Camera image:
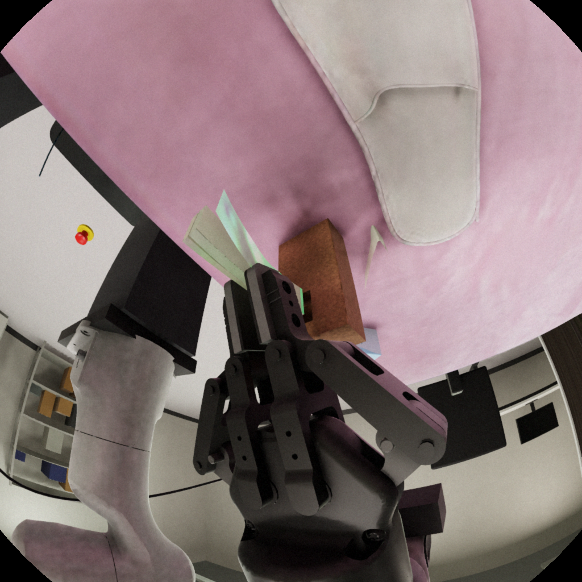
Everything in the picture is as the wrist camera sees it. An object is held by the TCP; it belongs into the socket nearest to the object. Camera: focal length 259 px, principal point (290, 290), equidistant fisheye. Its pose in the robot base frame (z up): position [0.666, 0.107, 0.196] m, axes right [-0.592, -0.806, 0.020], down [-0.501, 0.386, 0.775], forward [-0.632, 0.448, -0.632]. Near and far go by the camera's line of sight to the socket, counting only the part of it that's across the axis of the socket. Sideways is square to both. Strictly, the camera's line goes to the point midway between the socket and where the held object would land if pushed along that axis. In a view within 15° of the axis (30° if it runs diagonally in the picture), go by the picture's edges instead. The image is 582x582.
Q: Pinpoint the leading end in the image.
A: (296, 304)
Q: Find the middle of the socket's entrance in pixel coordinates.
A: (302, 308)
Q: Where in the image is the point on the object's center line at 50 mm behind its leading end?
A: (235, 254)
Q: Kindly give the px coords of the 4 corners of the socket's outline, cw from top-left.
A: (292, 297), (310, 289), (312, 320), (293, 327)
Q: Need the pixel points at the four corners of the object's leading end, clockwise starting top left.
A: (289, 295), (302, 289), (304, 314), (290, 320)
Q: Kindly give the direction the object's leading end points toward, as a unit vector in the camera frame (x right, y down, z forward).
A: [0.60, 0.51, 0.62]
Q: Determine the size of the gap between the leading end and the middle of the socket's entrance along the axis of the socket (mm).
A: 3 mm
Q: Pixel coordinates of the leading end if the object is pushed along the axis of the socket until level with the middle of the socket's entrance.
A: (299, 306)
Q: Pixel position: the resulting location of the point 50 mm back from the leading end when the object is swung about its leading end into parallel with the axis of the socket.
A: (236, 255)
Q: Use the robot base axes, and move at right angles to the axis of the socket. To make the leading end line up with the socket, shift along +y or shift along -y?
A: -y
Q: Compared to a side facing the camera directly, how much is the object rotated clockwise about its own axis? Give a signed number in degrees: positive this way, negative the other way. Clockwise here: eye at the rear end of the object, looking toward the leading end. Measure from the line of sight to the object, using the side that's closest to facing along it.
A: 35.6
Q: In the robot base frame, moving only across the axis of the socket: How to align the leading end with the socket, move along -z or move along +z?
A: +z
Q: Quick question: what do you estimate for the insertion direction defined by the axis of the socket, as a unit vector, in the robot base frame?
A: [-1.00, 0.00, 0.00]
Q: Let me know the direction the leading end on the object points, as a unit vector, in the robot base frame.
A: [-1.00, -0.01, 0.02]
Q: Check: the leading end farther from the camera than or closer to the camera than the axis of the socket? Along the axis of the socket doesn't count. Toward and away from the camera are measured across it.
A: Farther
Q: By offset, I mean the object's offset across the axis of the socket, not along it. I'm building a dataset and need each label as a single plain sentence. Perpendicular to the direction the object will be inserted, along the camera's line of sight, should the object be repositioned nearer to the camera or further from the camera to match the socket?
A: It should be repositioned nearer to the camera.
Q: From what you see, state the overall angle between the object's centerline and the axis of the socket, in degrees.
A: 1.2 degrees
